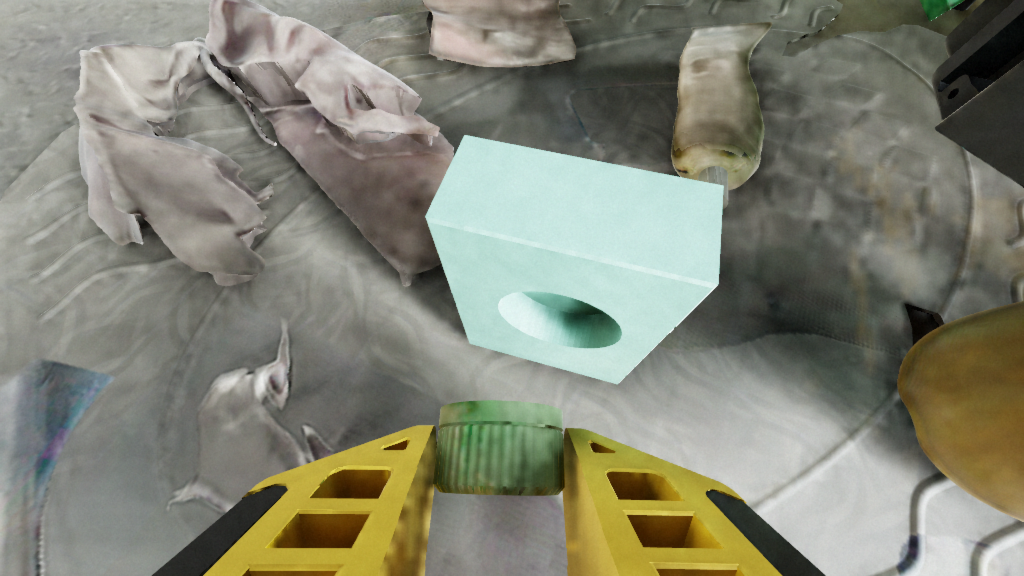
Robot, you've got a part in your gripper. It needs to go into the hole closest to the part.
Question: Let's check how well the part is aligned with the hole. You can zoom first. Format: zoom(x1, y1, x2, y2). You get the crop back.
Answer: zoom(390, 190, 700, 500)
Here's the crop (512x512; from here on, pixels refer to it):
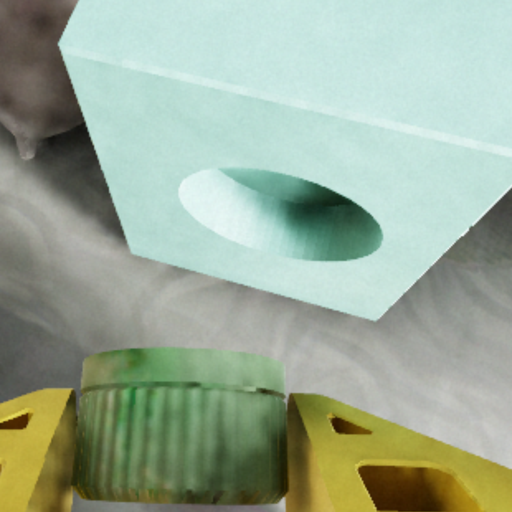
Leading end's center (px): (184, 366)
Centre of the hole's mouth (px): (277, 219)
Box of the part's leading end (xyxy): [84, 347, 284, 380]
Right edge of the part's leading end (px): (283, 368)
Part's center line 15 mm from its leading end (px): (180, 483)
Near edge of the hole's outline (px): (293, 176)
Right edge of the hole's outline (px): (379, 247)
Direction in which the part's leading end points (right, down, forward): [0.02, -0.89, 0.45]
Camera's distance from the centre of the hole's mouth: 9.4 cm
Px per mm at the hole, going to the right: 6.9
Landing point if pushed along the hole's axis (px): (225, 224)
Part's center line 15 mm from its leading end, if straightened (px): (151, 478)

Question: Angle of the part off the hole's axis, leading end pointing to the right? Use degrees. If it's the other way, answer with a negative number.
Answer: -15

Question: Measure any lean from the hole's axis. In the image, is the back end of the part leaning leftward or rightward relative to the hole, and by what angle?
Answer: Rightward, 15°

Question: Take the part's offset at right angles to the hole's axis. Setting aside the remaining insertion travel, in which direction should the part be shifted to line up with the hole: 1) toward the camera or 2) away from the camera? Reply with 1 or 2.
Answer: 1

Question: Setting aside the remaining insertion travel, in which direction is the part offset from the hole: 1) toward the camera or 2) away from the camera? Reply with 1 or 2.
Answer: 2
